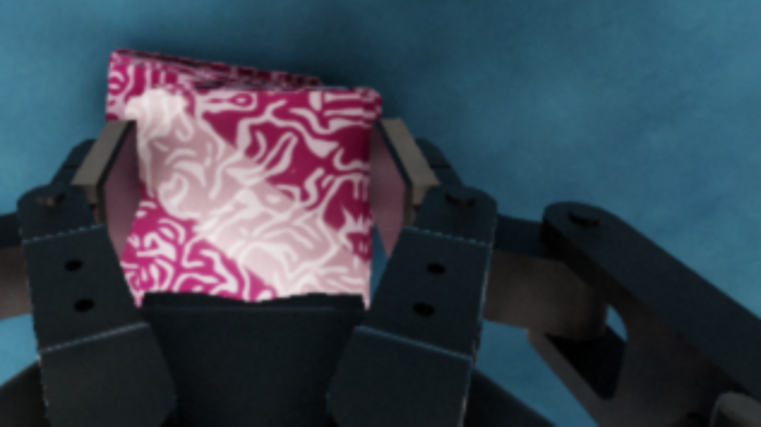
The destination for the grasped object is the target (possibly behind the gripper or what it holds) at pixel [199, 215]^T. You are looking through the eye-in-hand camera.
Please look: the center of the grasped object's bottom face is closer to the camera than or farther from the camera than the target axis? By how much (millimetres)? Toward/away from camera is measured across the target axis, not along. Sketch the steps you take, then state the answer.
Leading end at (258, 249), target at (199, 215)
Gap along the axis ≈ 12.8 mm
Pushed straight on, it lands at (260, 216)
Its miss has a component of 7.7 px closer to the camera
Scale that way ≈ 2.79 px/mm
Offset = 7.7 / 2.79 = 2.8 mm
Answer: 2.8 mm closer
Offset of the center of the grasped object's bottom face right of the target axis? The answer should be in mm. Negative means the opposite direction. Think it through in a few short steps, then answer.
Leading end at (258, 249), target at (199, 215)
Gap along the axis ≈ 12.8 mm
Pushed straight on, it lands at (260, 216)
Its miss has a component of 61.4 px right
Scale that way ≈ 3.6 px/mm
Offset = 61.4 / 3.6 = 17.1 mm
Answer: 17.1
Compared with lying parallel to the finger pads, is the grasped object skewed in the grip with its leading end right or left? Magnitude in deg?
Hard to tell from this view: probably between 24° left and 13° right. A closer look or another angle would help.
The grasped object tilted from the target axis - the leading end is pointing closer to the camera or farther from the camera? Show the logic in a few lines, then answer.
Leading end at (258, 249)
10 mm back along its center line: (258, 269)
If it were straight, that would be at (256, 278)
The difference has a component of 8.1 px closer to the camera
At about 3.01 px/mm, that's 8.1 / 3.01 = 2.7 mm
Its back end leans asin(2.7 / 10) = 16° that way, so its leading end points farther from the camera
Answer: Farther
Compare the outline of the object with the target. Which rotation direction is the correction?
Clockwise
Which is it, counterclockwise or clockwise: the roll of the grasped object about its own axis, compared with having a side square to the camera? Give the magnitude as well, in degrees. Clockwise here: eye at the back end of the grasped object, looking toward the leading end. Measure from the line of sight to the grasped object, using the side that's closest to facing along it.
2° clockwise
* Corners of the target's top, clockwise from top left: (108, 60), (338, 103), (270, 339), (89, 304)
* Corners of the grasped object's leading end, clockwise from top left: (143, 83), (381, 86), (362, 399), (151, 391)
